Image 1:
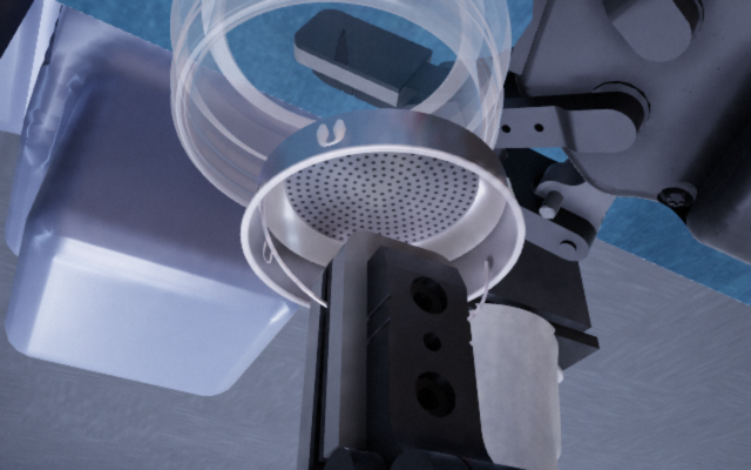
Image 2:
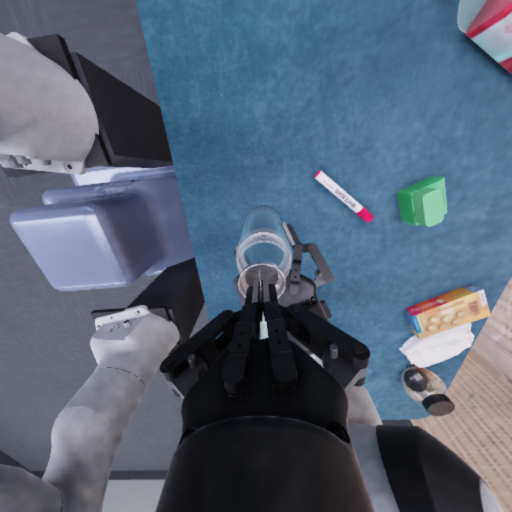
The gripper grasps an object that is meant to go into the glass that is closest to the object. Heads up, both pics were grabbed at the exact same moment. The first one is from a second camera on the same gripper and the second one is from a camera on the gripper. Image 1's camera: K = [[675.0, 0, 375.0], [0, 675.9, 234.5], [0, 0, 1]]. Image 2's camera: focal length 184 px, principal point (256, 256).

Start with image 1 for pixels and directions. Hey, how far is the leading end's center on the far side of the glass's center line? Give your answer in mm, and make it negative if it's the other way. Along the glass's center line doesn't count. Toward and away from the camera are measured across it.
8.3

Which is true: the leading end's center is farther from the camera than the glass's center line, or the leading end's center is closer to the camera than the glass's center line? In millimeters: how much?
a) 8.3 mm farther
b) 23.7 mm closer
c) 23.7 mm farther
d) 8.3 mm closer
a

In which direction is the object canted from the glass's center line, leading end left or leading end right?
Left

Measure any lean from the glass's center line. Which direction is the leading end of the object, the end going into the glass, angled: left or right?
left

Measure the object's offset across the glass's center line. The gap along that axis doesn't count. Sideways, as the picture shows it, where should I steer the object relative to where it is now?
Further left

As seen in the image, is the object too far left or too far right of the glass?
Too far right
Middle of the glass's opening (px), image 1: (336, 133)
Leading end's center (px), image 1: (381, 187)
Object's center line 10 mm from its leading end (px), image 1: (382, 227)
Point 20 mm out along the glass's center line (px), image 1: (329, 214)
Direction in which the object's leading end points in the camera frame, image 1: [-0.01, -0.79, 0.62]
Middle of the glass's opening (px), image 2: (263, 265)
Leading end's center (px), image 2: (261, 277)
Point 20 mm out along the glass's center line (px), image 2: (264, 274)
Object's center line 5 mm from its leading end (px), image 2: (261, 279)
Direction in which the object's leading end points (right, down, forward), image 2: [0.01, -0.44, 0.90]
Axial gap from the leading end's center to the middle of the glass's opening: 5.6 mm
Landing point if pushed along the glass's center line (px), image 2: (261, 274)
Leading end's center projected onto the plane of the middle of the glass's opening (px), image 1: (381, 166)
